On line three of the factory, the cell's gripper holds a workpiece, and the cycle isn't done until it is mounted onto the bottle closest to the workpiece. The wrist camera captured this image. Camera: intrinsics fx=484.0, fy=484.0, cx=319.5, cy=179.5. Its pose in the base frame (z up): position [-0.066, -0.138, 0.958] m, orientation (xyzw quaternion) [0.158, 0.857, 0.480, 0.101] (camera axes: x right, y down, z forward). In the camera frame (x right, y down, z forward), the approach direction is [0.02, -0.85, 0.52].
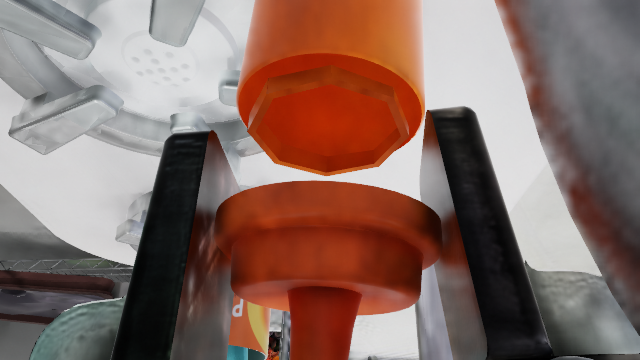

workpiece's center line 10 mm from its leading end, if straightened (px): (327, 284)
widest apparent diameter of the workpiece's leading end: 224 px
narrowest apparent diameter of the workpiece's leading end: 82 px
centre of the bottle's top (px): (327, 134)
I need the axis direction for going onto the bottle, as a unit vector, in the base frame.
[0.00, 0.00, -1.00]
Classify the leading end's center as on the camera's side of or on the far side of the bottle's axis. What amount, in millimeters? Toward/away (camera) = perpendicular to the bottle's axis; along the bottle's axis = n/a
2.2 mm to the camera's side
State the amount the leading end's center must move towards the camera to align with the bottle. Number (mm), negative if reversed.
-2.2
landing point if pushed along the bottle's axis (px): (329, 127)
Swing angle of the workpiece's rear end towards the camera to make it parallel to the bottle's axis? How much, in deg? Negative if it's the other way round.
5
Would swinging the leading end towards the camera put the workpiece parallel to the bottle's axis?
no
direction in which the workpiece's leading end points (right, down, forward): [0.03, -0.90, 0.44]
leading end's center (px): (328, 223)
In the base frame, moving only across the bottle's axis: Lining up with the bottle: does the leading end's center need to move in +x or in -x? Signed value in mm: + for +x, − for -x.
1.1
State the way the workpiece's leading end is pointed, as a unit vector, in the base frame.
[-0.04, -0.08, -1.00]
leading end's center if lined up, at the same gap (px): (325, 229)
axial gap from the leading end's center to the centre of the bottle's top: 19.1 mm
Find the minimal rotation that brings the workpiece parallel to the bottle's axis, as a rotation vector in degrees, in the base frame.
[5, -2, 0]
